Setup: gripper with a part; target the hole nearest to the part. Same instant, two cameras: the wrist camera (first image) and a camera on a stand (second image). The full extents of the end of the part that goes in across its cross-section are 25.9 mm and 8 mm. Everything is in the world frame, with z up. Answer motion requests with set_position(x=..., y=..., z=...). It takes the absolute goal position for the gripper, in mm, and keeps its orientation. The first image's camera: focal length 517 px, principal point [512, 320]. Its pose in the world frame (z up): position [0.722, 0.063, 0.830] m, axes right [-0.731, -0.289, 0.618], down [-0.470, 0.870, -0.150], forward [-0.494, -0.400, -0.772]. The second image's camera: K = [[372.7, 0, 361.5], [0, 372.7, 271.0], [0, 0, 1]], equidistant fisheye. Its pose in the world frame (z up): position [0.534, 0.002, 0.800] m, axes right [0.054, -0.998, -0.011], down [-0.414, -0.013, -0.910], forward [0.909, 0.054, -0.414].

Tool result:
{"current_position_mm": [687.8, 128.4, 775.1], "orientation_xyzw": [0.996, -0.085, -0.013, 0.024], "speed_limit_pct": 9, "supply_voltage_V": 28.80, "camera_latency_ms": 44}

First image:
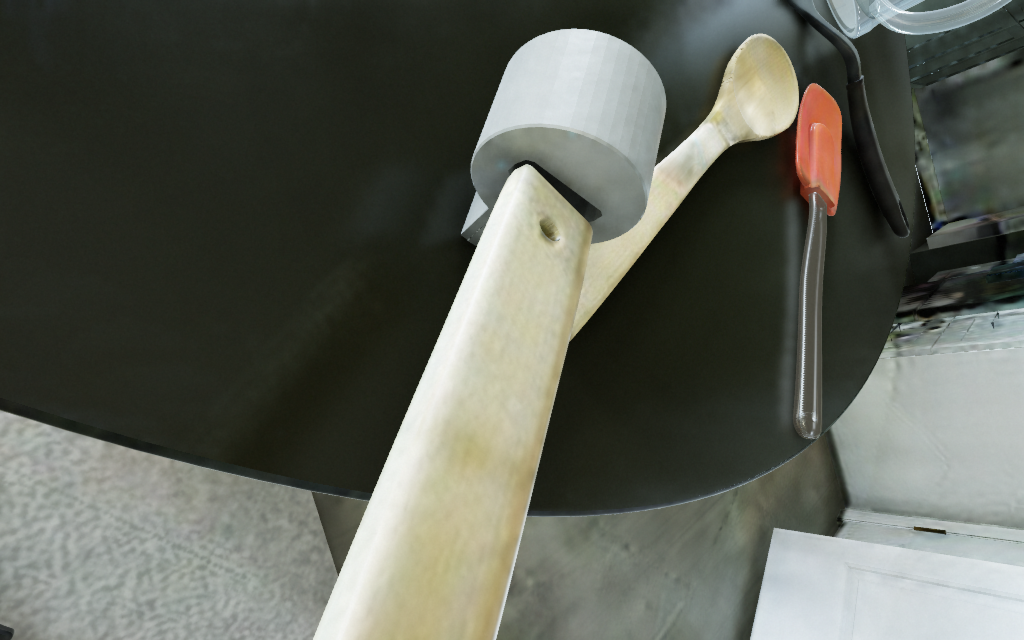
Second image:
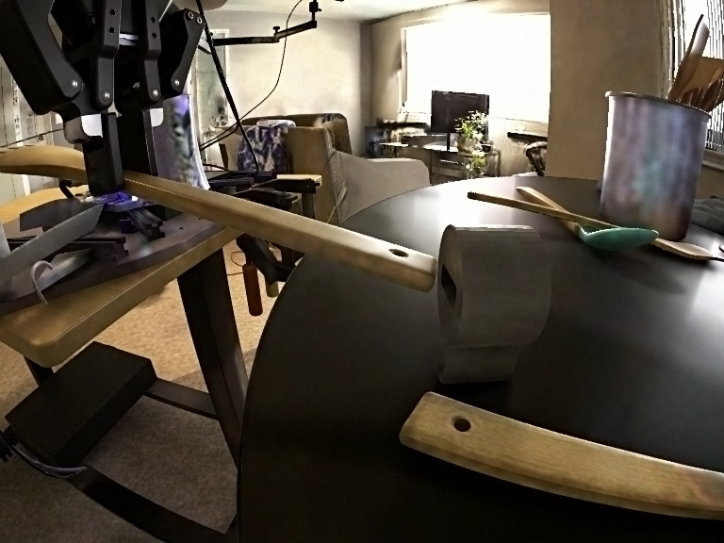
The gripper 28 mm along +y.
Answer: set_position(x=687.8, y=156.4, z=775.1)
